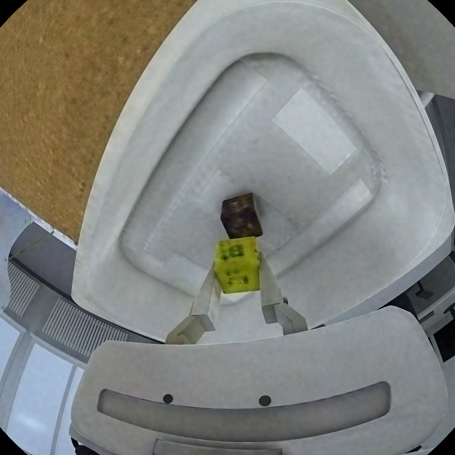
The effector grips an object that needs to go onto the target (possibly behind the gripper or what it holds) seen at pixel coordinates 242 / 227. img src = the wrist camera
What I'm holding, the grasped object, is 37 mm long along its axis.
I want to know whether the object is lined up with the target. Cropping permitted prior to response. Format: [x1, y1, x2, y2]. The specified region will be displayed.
[190, 190, 310, 310]
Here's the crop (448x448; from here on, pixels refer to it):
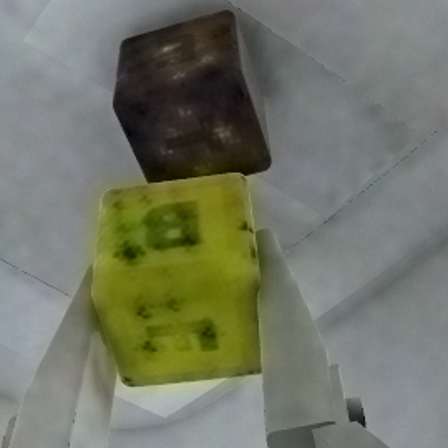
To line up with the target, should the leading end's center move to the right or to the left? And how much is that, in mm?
3.3 mm right
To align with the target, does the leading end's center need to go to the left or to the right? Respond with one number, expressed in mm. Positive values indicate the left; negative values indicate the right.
-3.3
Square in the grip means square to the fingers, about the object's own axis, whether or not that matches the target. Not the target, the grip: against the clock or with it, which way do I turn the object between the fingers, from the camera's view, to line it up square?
against
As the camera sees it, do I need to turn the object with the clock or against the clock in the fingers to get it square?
against
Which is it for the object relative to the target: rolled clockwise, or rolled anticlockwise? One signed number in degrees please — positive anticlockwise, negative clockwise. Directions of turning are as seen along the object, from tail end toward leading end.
-9
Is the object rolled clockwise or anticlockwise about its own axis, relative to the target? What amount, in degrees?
9° clockwise
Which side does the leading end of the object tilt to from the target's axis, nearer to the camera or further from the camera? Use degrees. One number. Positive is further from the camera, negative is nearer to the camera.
1
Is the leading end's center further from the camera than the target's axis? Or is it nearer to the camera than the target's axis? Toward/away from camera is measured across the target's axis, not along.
Further
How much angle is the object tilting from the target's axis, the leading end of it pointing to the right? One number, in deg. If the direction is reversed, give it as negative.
-1
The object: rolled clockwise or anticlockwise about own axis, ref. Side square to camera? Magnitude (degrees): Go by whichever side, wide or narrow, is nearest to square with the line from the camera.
8° anticlockwise
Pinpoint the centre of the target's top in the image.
[194, 140]
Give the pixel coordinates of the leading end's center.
[182, 229]
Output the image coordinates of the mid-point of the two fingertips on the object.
[187, 273]
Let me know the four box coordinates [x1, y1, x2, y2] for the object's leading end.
[100, 167, 257, 284]
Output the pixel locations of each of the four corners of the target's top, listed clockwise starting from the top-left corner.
[111, 107], [238, 72], [272, 172], [155, 201]
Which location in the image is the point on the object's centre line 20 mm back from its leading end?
[184, 286]
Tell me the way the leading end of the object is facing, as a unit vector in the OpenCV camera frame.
[0.03, -0.59, 0.81]
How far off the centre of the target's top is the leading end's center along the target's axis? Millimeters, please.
24.3 mm
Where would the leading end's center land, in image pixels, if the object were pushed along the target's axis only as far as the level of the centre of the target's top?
[182, 170]
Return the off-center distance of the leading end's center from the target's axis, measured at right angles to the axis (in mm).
10.9
